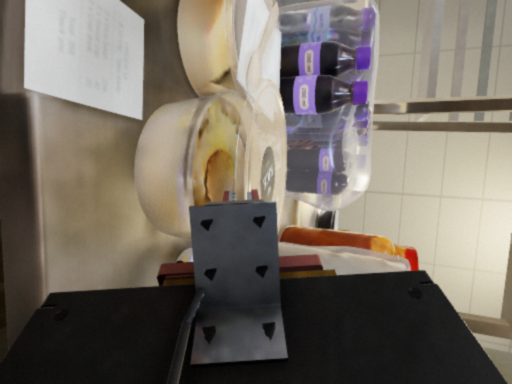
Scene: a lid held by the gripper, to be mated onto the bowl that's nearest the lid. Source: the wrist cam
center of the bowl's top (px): [234, 172]
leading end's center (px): [264, 172]
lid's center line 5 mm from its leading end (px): [270, 172]
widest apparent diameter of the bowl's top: 162 px
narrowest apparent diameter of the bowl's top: 69 px
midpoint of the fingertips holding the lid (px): [241, 203]
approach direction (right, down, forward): [-0.93, -0.07, 0.35]
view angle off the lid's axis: 76°
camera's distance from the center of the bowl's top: 27.8 cm
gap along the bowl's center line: 32.4 mm
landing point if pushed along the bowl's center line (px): [229, 170]
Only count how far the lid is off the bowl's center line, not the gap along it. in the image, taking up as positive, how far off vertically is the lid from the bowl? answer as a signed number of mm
+1.9 mm
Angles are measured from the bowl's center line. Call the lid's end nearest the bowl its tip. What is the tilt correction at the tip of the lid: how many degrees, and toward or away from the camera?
5° away from the camera
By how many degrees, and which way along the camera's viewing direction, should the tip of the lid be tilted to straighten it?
5° away from the camera
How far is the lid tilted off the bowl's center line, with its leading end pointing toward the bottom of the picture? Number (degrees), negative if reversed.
0
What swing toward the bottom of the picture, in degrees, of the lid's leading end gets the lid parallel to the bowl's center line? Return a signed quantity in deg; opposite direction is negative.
0
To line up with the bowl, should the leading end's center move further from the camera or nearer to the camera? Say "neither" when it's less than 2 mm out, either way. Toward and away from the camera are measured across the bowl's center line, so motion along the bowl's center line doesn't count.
further
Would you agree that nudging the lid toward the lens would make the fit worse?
Yes
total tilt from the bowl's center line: 5°
